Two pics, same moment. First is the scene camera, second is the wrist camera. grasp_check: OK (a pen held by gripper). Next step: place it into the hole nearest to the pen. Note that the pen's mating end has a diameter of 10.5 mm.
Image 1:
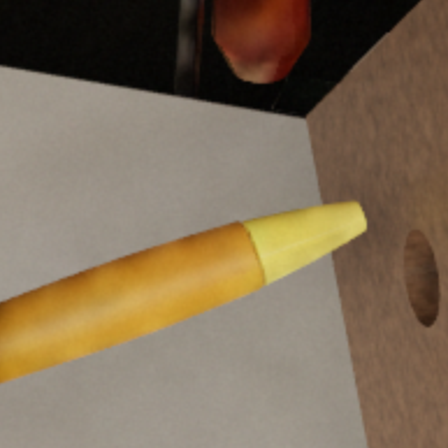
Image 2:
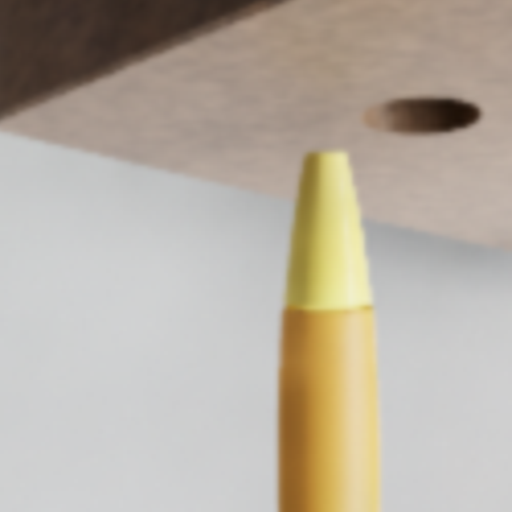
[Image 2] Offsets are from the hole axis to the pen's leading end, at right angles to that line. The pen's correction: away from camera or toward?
Away from the camera.
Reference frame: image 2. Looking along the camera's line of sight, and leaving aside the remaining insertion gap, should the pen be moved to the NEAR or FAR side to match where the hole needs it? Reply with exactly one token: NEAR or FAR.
FAR
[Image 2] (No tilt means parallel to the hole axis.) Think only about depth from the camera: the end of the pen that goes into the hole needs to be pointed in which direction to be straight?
Away from the camera
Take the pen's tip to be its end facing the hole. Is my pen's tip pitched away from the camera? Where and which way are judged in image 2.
No.
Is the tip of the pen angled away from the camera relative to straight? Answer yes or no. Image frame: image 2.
no
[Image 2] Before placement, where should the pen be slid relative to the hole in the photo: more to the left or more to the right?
It should be slid more to the right.
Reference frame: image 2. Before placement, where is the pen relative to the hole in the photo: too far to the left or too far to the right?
It's too far to the left.
